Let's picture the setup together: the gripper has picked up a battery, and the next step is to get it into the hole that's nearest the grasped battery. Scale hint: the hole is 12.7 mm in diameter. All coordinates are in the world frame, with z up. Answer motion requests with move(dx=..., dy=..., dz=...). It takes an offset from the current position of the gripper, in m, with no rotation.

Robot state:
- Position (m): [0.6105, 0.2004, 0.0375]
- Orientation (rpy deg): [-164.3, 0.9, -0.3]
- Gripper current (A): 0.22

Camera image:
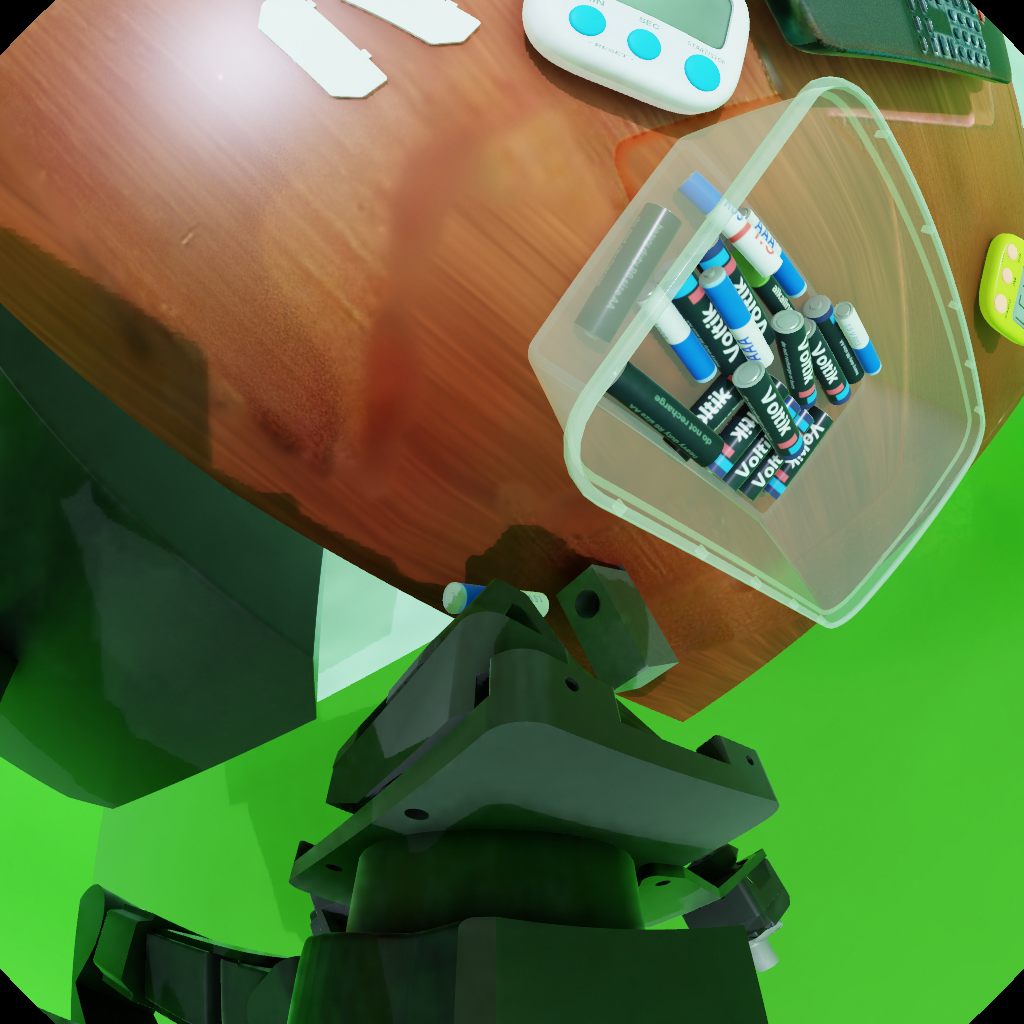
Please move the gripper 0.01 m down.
move(dx=0.0000, dy=0.0000, dz=-0.0100)
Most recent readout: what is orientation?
[-164.3, 0.9, -0.3]
